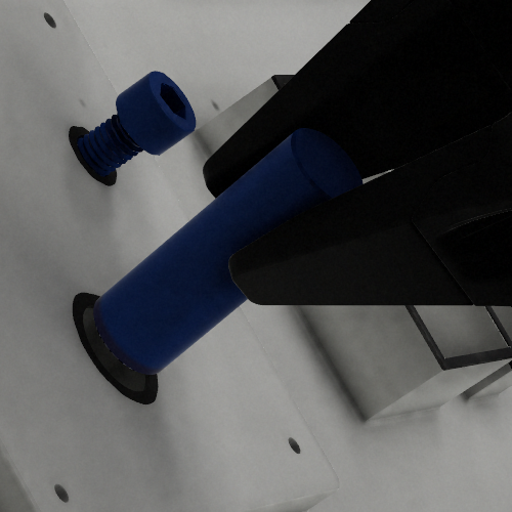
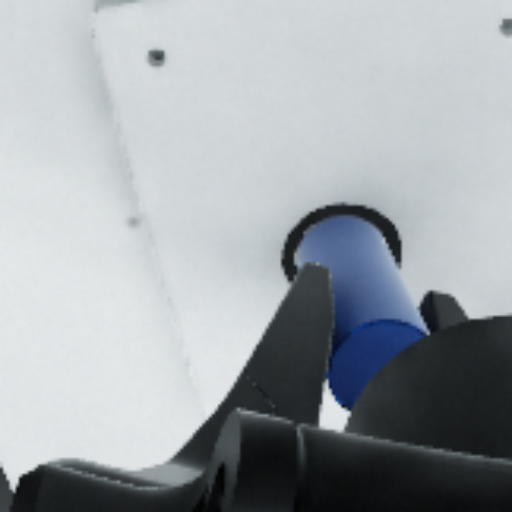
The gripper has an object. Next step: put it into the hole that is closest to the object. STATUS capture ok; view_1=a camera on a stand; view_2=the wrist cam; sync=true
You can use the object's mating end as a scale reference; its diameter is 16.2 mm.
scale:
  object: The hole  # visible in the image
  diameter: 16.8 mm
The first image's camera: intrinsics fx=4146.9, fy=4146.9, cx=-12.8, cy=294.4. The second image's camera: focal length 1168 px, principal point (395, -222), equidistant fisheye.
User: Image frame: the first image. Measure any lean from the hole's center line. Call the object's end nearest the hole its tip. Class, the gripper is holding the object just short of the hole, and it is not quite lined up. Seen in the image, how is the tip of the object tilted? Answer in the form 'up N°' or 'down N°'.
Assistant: down 5°
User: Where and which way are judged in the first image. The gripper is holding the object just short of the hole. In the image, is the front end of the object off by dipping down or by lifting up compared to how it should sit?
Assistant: down
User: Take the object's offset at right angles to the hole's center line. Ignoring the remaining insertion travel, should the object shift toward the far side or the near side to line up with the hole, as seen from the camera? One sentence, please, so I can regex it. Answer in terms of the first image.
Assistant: It should shift toward the far side.
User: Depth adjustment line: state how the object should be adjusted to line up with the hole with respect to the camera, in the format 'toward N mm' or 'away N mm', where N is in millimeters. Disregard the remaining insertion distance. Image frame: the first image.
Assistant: away 2.2 mm
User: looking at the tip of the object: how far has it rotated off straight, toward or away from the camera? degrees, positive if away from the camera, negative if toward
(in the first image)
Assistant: +7°
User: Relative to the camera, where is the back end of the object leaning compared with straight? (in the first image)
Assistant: Toward the camera
